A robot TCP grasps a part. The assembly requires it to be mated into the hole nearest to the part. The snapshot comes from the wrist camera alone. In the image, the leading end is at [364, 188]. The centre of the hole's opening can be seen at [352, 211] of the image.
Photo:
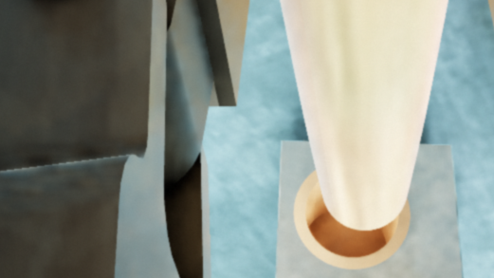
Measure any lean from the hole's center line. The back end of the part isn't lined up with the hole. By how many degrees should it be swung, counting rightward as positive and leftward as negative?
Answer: +4°
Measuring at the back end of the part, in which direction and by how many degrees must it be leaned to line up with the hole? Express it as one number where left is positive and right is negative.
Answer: -4°
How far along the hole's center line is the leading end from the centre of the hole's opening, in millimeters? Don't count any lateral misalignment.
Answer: 15 mm
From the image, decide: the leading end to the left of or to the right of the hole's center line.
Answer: right
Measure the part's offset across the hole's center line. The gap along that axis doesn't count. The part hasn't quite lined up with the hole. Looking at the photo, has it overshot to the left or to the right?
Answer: It has overshot to the right.
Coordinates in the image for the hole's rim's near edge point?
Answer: [342, 256]
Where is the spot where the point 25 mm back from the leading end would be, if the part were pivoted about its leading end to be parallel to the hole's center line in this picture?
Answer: [374, 147]
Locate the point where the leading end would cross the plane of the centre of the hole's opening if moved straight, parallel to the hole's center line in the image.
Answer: [359, 210]
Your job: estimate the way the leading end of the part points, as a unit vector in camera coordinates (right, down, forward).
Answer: [0.00, 0.41, 0.91]
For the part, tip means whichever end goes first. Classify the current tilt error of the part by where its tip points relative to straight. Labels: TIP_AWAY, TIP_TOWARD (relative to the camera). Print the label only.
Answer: TIP_AWAY
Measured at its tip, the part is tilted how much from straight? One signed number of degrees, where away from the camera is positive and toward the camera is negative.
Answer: +9°
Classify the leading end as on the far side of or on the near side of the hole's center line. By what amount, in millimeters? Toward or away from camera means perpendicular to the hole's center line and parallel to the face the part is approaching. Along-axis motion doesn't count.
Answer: 1 mm to the far side
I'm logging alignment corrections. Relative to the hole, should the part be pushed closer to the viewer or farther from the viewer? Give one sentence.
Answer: It should be pushed closer to the viewer.
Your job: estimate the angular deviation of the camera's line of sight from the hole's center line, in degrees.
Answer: 23
